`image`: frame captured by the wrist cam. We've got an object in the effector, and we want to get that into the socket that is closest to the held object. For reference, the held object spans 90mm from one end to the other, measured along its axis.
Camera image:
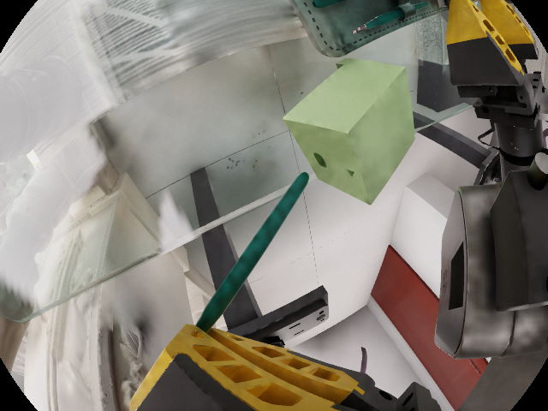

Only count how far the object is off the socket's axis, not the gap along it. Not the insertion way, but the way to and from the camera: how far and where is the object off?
2 mm too far from the camera

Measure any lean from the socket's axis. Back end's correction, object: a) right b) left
b
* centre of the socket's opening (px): x=320, y=160
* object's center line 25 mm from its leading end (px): x=269, y=230
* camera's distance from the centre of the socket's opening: 8.2 cm
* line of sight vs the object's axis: 73°
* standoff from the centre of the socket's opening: 7 mm
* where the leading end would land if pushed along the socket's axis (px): x=318, y=160
